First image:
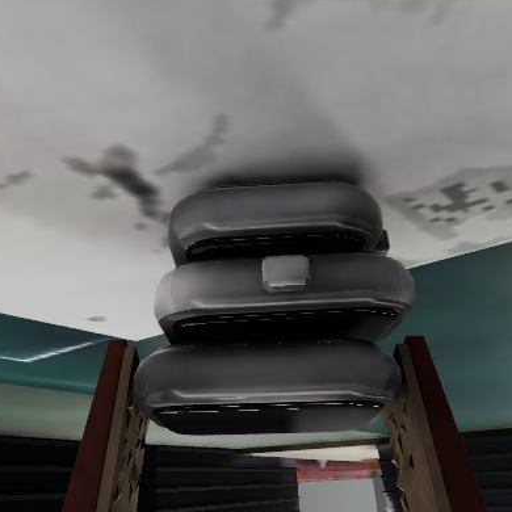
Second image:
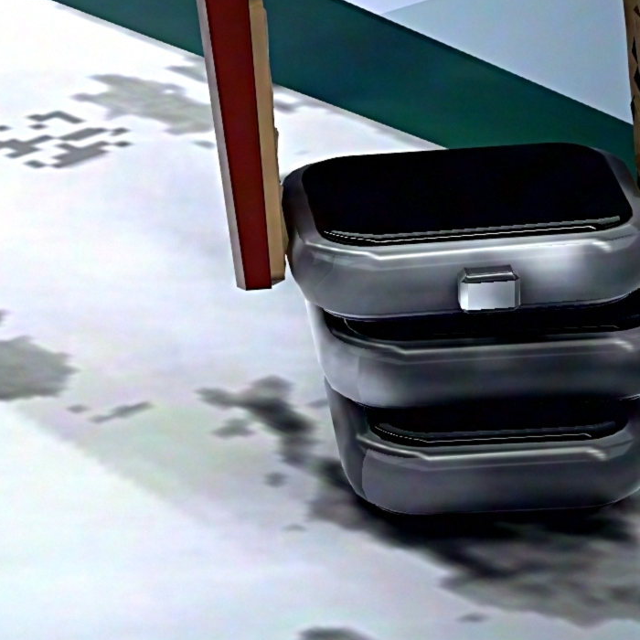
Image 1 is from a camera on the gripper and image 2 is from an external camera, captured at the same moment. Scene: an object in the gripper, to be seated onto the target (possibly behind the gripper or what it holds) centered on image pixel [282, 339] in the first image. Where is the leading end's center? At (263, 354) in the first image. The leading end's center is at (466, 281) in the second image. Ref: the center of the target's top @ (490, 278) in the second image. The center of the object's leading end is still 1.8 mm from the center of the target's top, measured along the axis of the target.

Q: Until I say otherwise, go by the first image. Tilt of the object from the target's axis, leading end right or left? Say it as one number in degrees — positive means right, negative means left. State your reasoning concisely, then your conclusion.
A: Leading end at (263, 354)
10 mm back along its center line: (266, 402)
If it were straight, that would be at (266, 402)
The difference has a component of 0.9 px left
At about 4.82 px/mm, that's 0.9 / 4.82 = 0.2 mm
Its back end leans asin(0.2 / 10) = 1° that way, so its leading end points right
=> 1
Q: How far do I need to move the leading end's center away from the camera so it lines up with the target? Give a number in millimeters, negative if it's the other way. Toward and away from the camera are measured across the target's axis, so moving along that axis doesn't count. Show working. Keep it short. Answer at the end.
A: The first image: leading end at (263, 354), target at (282, 339)
The second image: leading end at (466, 281), target at (490, 278)
Let g be the gap along the axis, d the offset away from the first image's camera, and s the offset to the right in the first image
s ≈ -4.2 mm
In the first image it looks 2.8 mm out along the axis: 0.98 g + 0.22 d = 2.8
In the second image it looks -0.5 mm out along the axis: 0.92 g - 0.39 d + 0.07 s = -0.5
Solving: g = 1.8 mm, d = 4.8 mm
=> -4.8
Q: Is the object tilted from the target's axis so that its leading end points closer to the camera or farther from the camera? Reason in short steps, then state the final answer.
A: Leading end at (263, 354)
10 mm back along its center line: (266, 402)
If it were straight, that would be at (266, 402)
The difference has a component of 0.3 px closer to the camera
At about 0.64 px/mm, that's 0.3 / 0.64 = 0.5 mm
Its back end leans asin(0.5 / 10) = 3° that way, so its leading end points farther from the camera
=> farther
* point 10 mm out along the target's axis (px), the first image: (286, 389)
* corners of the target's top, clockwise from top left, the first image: (165, 321), (410, 309), (371, 352), (186, 361)
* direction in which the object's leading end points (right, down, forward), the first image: [-0.02, -0.87, 0.49]
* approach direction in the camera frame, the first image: [-0.04, -0.89, 0.46]
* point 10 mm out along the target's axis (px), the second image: (490, 213)
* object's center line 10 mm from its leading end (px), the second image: (464, 215)
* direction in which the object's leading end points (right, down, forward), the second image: [0.05, 0.94, 0.33]
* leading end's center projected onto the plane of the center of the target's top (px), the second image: (466, 293)
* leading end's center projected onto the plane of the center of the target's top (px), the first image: (262, 345)
